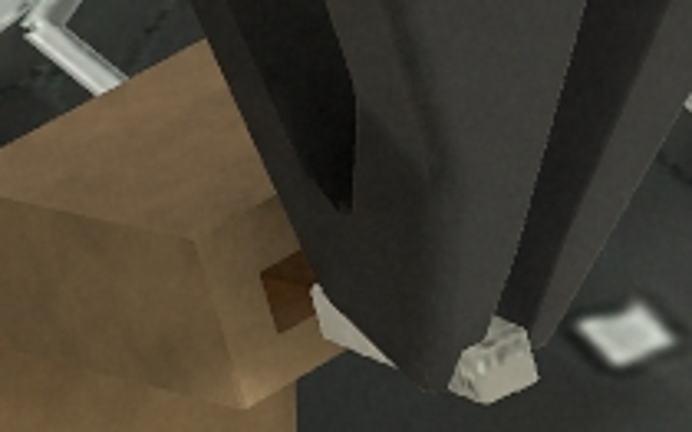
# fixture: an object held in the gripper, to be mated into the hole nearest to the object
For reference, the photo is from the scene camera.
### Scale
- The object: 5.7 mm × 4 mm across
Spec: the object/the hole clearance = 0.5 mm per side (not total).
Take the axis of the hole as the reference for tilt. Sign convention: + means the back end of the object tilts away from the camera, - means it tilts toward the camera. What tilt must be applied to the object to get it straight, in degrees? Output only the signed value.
+7
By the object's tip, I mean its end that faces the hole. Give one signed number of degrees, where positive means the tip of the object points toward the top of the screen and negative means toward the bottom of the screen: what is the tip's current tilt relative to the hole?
6
